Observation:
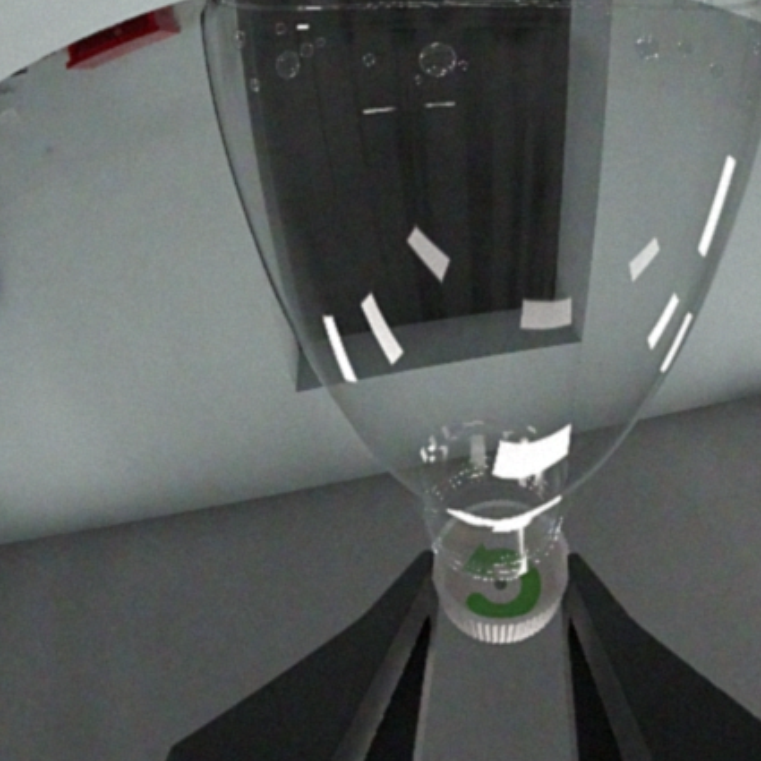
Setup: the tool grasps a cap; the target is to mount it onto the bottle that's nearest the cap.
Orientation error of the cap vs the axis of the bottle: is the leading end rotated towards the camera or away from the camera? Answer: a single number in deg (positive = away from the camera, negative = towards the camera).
-7
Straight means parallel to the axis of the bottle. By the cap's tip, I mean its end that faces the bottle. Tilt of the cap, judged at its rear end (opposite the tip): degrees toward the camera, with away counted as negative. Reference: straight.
-7°
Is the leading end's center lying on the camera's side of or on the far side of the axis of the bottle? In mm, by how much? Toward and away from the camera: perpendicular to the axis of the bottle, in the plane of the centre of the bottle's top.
5 mm to the camera's side
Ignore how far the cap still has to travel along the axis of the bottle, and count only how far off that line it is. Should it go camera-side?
No.
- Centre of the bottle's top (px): (492, 527)
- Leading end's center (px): (500, 559)
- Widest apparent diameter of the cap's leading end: 141 px
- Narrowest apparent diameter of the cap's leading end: 126 px
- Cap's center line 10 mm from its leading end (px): (500, 576)
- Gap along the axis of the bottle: 5 mm
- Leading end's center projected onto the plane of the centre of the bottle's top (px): (500, 547)
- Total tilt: 7°
